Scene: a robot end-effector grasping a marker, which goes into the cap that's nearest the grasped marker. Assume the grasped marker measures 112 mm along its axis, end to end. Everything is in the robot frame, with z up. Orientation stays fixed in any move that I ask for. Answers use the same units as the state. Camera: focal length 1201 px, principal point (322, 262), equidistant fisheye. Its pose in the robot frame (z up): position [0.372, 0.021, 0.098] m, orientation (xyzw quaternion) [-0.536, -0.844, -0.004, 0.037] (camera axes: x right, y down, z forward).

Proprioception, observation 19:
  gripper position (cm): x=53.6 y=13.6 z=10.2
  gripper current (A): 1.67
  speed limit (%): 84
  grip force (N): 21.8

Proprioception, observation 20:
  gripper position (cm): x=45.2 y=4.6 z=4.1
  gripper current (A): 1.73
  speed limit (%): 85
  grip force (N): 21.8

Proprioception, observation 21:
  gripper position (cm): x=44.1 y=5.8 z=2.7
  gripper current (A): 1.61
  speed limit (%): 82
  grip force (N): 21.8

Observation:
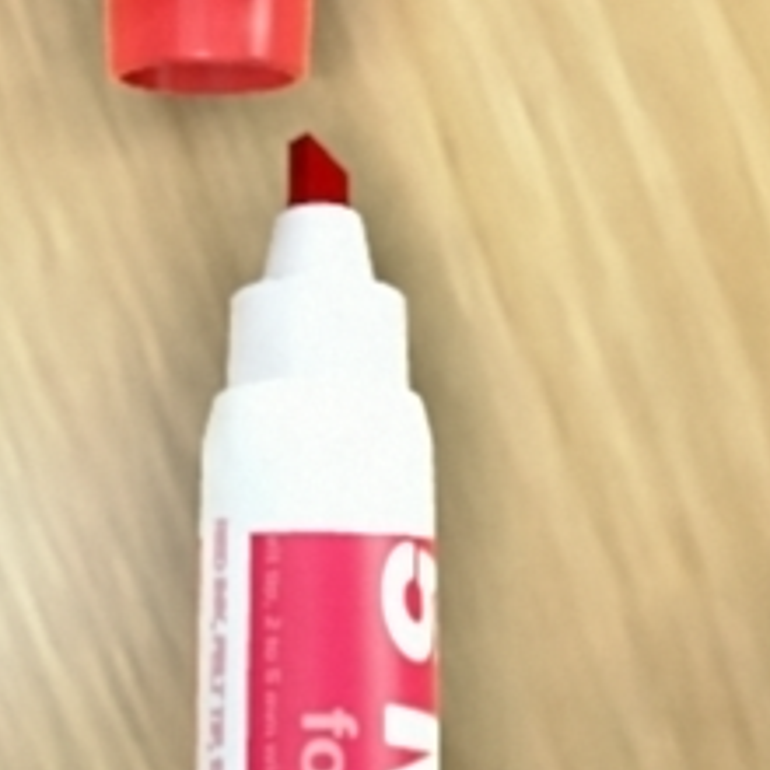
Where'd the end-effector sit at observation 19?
x=53.6 y=13.6 z=10.2

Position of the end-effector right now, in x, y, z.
x=44.1 y=5.8 z=2.7
